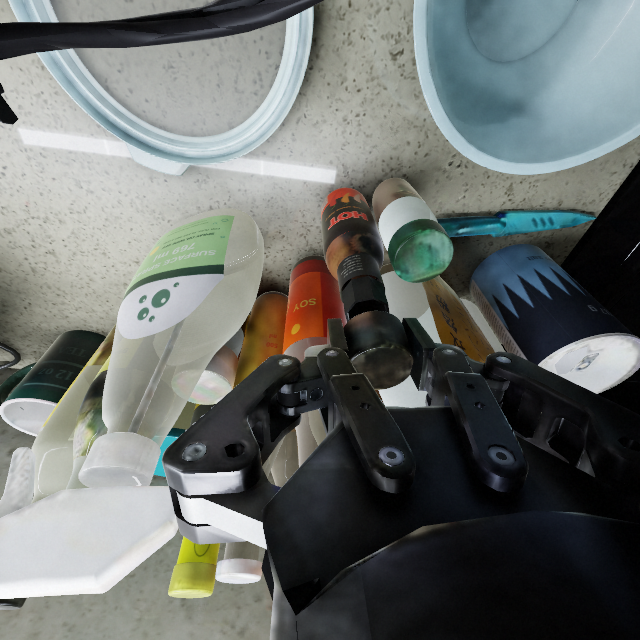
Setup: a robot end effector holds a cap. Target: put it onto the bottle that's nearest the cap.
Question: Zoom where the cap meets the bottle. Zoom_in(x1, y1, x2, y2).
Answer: zoom_in(290, 240, 450, 400)
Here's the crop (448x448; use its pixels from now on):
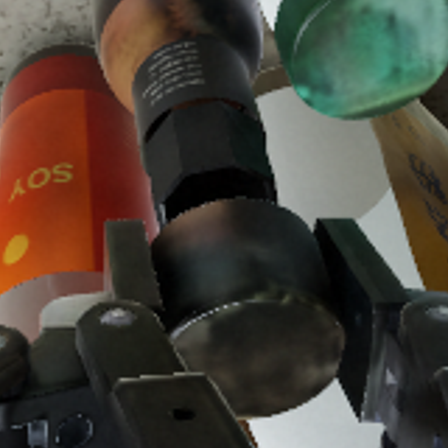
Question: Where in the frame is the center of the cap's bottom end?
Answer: [229, 265]
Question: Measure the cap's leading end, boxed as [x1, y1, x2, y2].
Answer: [142, 197, 318, 324]
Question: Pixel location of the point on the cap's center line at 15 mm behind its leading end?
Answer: [241, 322]
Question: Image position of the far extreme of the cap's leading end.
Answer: [242, 322]
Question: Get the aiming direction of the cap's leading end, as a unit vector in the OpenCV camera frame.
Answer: [-0.02, -0.65, 0.76]
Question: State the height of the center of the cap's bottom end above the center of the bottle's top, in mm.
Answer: 23
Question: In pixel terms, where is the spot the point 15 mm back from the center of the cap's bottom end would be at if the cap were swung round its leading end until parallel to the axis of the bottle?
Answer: [242, 323]
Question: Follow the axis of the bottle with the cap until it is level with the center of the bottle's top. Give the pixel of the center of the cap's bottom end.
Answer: [213, 187]
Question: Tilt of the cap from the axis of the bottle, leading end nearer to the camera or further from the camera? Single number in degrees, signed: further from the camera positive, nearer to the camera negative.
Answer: +2
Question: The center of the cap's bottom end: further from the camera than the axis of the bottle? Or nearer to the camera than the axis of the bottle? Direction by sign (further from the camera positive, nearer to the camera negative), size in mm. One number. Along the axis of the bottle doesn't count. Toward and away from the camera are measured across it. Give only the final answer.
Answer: -7
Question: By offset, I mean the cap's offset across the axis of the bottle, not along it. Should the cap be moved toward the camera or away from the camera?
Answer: away from the camera
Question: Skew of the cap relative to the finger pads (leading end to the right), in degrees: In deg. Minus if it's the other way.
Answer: 0
